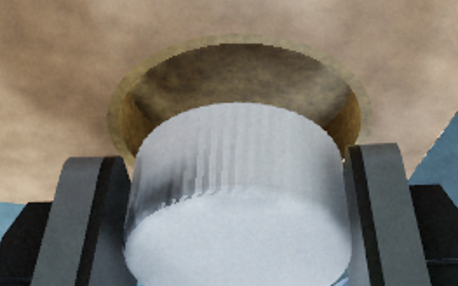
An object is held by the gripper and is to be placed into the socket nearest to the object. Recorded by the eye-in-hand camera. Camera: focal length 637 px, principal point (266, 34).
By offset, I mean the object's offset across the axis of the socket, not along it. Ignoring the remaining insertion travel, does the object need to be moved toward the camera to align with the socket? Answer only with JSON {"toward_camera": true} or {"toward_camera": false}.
{"toward_camera": true}

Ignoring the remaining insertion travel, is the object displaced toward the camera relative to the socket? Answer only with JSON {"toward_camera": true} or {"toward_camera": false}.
{"toward_camera": false}

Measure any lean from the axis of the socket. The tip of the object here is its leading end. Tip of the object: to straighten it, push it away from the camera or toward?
Toward
